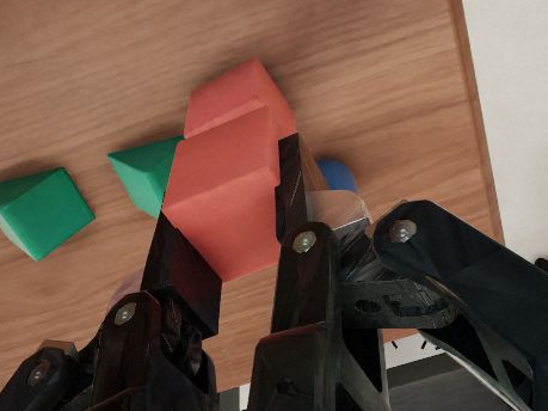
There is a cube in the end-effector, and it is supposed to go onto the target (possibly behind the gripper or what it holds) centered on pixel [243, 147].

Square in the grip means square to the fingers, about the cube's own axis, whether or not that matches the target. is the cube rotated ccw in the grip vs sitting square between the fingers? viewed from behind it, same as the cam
no
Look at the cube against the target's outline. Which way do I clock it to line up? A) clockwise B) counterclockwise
B
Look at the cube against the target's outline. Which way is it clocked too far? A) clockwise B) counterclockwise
A
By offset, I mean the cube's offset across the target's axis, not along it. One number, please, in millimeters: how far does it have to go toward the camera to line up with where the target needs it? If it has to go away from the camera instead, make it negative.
-11.9 mm
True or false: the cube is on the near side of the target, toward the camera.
True
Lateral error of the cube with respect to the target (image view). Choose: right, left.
Right
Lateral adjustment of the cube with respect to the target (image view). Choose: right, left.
Left
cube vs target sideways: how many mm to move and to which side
0.7 mm, left
